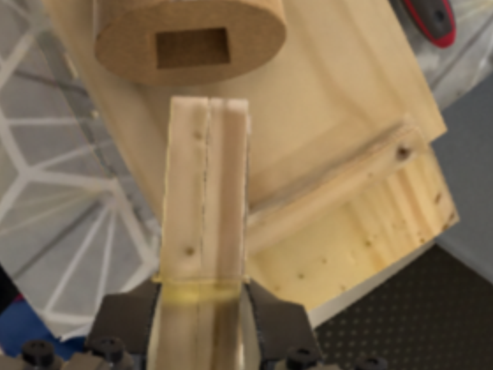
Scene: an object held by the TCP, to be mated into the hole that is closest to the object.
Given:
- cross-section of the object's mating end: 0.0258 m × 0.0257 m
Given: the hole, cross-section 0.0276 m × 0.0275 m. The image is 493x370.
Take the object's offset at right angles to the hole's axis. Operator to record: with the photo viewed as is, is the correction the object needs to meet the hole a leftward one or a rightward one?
Leftward
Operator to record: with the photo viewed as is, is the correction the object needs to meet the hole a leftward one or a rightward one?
Leftward
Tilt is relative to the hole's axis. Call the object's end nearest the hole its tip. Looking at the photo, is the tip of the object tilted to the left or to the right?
To the right.
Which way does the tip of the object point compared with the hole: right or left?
Right
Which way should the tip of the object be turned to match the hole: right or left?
Left
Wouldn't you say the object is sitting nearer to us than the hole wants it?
No
